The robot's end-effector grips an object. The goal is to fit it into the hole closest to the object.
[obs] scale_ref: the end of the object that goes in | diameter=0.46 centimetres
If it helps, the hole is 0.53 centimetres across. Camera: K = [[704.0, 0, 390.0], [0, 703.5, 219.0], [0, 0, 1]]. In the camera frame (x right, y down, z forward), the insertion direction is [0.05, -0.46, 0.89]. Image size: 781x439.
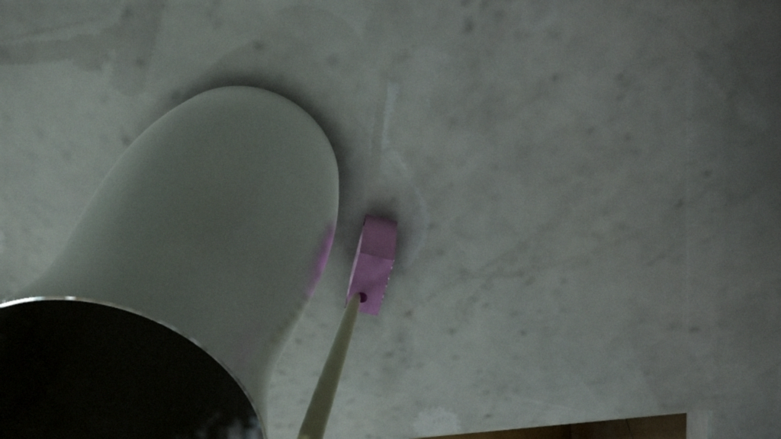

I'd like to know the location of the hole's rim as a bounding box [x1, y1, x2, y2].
[354, 292, 367, 302]
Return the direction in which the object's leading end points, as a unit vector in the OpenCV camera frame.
[0.05, -0.18, 0.98]
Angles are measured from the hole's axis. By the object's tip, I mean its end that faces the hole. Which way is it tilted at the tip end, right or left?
right
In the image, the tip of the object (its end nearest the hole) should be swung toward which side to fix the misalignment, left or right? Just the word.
left
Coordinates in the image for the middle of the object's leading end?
(357, 294)
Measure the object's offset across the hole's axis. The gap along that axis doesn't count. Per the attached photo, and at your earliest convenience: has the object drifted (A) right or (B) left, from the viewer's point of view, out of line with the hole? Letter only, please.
B
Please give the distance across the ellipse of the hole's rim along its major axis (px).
12 px
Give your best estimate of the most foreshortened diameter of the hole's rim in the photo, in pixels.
10 px
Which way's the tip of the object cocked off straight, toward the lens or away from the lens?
Away
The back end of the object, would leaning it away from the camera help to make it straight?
Yes
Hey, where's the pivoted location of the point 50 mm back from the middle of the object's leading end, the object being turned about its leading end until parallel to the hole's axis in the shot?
(344, 372)
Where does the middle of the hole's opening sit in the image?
(361, 297)
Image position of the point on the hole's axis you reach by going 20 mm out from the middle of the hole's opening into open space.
(356, 325)
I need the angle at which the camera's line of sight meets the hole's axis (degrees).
34 degrees
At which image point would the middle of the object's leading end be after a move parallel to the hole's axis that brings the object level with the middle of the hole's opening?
(357, 292)
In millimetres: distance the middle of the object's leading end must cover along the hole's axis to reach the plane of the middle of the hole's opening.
1.9 mm
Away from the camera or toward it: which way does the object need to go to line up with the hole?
away
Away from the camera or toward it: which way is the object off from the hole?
toward
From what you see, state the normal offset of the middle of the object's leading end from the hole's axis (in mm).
3.1 mm
